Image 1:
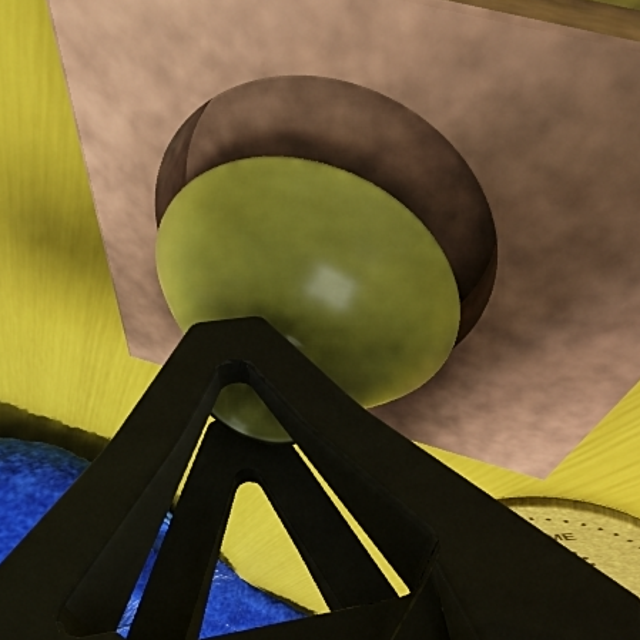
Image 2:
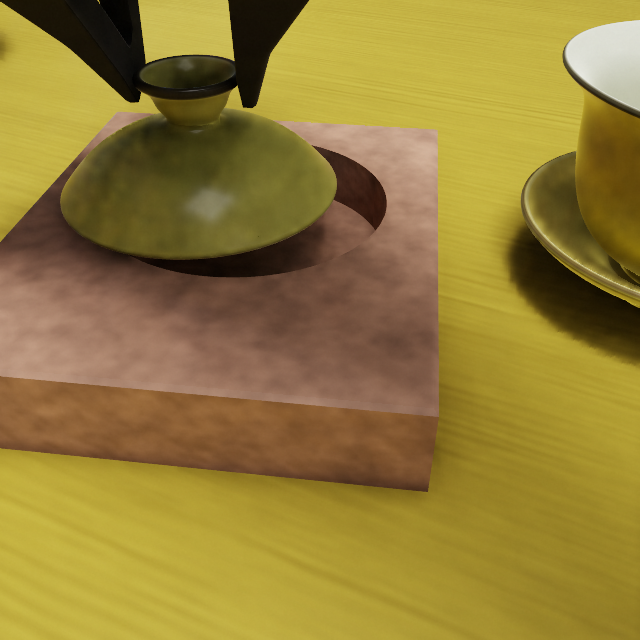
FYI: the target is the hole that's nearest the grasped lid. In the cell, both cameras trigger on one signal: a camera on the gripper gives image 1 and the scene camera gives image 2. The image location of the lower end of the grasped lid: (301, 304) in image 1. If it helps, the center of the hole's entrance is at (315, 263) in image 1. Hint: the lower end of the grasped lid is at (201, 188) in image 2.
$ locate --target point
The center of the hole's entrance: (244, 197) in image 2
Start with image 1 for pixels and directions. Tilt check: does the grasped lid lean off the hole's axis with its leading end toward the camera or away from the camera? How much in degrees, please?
toward, 1 degree

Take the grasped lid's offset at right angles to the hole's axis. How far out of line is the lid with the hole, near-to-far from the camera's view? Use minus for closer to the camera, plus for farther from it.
+13 mm

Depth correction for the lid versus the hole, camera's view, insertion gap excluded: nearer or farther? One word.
nearer
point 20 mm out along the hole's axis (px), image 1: (289, 319)
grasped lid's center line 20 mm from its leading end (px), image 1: (275, 362)
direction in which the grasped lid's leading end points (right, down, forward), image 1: [0.27, -0.71, 0.65]
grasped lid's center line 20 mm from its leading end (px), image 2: (193, 120)
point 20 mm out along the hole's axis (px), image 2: (239, 129)
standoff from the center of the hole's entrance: 1 mm
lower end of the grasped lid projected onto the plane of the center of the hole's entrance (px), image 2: (202, 191)
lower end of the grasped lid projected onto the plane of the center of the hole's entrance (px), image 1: (302, 301)
